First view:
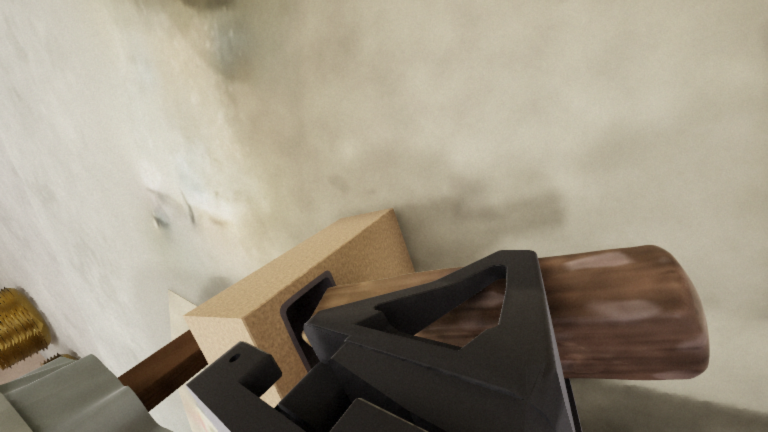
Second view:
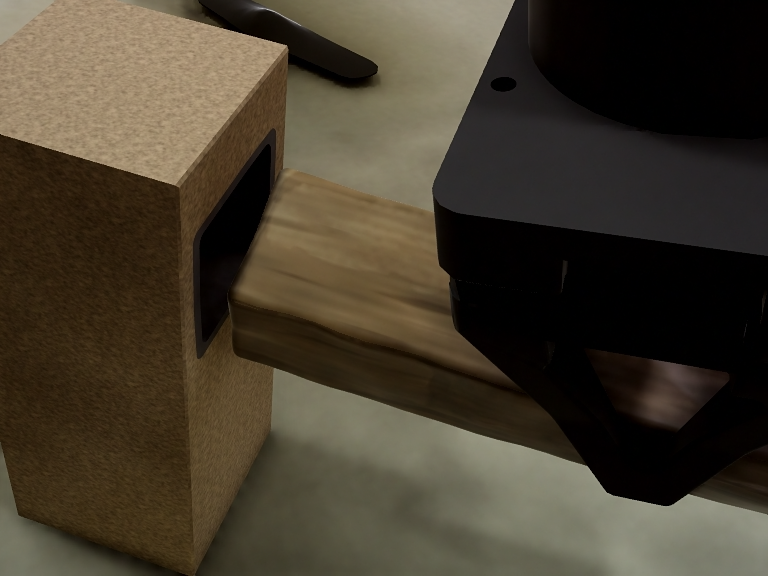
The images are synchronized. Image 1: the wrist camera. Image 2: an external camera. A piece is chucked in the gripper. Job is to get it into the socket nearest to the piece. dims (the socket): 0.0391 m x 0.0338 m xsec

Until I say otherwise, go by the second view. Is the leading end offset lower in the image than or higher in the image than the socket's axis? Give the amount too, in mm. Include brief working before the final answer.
Leading end at (254, 261), socket at (236, 242)
Gap along the axis ≈ 6.3 mm
Pushed straight in, it lands at (228, 253)
Its miss has a component of 13.3 px toward the bottom of the picture
Scale that way ≈ 4.38 px/mm
Offset = 13.3 / 4.38 = 3.0 mm
So: lower, 3.0 mm

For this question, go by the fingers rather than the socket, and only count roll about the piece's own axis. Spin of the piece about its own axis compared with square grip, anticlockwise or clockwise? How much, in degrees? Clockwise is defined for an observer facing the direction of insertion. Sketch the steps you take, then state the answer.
Across its leading end, its midline runs from (226, 328) to (281, 198)
Square in the fingers, that would run from (226, 318) to (280, 209)
So it's rolled about 13° anticlockwise
So: anticlockwise, 13 degrees

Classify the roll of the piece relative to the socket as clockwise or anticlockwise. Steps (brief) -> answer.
Across its leading end, its midline runs from (226, 328) to (281, 198)
Matched to the socket, that would run from (226, 314) to (280, 214)
So it's rolled about 18° anticlockwise
So: anticlockwise

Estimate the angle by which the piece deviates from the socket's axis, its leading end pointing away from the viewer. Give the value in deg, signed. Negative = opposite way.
-5

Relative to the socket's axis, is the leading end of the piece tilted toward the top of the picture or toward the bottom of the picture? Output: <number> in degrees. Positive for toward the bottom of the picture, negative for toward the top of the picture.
-1

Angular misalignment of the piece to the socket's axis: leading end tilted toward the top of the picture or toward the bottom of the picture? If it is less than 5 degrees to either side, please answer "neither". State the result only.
neither

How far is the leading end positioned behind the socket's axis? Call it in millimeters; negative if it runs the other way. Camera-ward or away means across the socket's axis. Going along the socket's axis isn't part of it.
-3.2
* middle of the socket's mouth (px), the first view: (321, 323)
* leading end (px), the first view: (332, 330)
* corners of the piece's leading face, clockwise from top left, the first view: (326, 285), (360, 327), (340, 378), (297, 336)
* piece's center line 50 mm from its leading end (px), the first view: (416, 325)
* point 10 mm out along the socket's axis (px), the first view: (335, 323)
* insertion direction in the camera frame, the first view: [-0.81, 0.15, 0.57]
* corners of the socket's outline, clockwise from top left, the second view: (271, 137), (267, 246), (201, 349), (198, 237)
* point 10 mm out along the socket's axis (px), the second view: (277, 254)
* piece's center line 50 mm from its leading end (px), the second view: (467, 327)
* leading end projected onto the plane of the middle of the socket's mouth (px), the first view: (324, 330)

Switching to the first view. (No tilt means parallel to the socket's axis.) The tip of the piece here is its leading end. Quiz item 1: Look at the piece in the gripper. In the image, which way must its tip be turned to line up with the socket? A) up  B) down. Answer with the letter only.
A

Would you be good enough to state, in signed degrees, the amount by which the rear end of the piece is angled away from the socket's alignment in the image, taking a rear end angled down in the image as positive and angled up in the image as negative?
-5°
